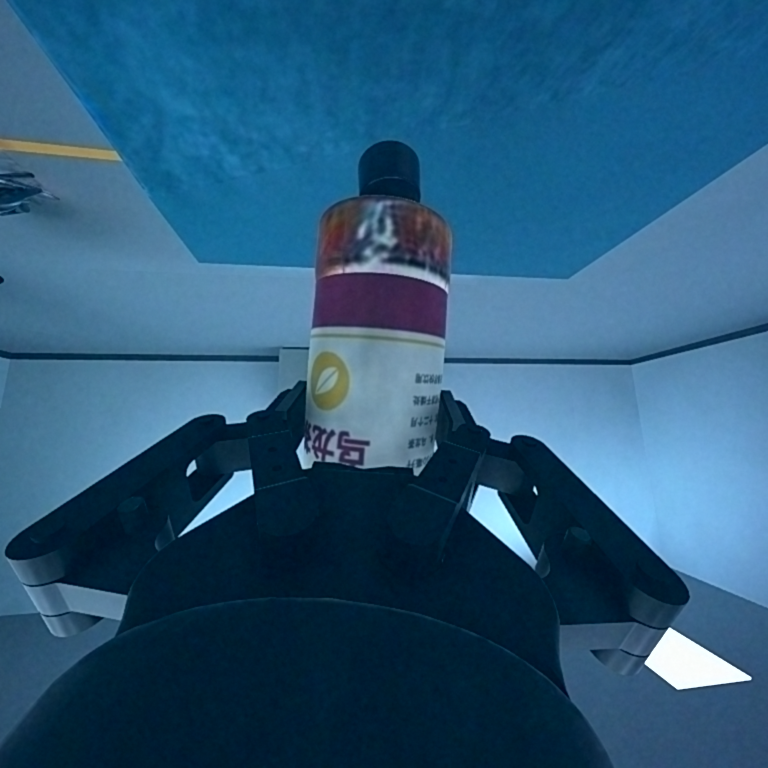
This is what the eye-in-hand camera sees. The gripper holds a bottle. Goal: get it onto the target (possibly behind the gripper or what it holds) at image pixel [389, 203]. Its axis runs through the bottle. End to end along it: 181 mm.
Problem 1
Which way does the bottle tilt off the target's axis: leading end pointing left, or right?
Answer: right
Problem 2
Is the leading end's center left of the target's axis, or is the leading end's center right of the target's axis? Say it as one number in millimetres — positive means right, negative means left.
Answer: -2.3
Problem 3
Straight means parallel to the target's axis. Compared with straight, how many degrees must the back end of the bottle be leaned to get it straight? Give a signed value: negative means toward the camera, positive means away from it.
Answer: -13.3°
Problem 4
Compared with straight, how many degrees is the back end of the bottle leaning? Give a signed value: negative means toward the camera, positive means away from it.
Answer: +13.3°
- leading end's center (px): [385, 227]
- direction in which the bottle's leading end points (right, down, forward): [0.08, -0.99, -0.06]
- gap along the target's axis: 14.0 mm
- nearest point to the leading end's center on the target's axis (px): [390, 228]
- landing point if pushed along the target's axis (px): [385, 202]
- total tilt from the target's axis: 14.5°
